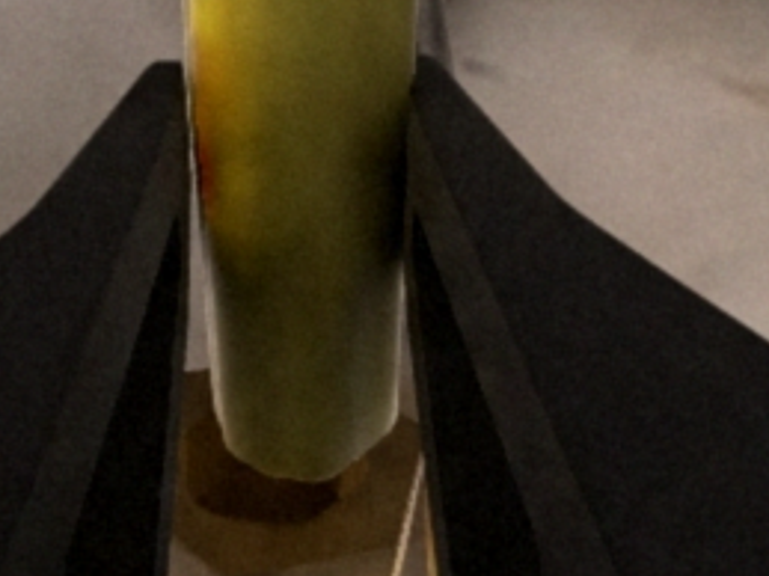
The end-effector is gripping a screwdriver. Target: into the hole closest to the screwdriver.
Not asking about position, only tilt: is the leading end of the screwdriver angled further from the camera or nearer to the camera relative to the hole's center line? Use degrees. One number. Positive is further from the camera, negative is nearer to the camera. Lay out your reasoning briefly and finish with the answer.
If it were straight, the screwdriver would be seen about 41° from end-on
It's seen about 38° from end-on
Its back end leans 41 - 38 = 3° nearer to the camera, so its leading end points further from the camera
So: 3
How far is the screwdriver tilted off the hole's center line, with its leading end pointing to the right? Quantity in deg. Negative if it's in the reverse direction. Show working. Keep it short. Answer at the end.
Leading end at (306, 441)
50 mm back along its center line: (303, 98)
If it were straight, that would be at (339, 83)
The difference has a component of 34.7 px to the left
At about 11.15 px/mm, that's 34.7 / 11.15 = 3.1 mm
Its back end leans asin(3.1 / 50) = 4° that way, so its leading end points to the right
So: 4
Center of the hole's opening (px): (272, 457)
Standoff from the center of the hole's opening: 2.9 mm
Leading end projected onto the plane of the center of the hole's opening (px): (304, 457)
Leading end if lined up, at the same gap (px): (273, 441)
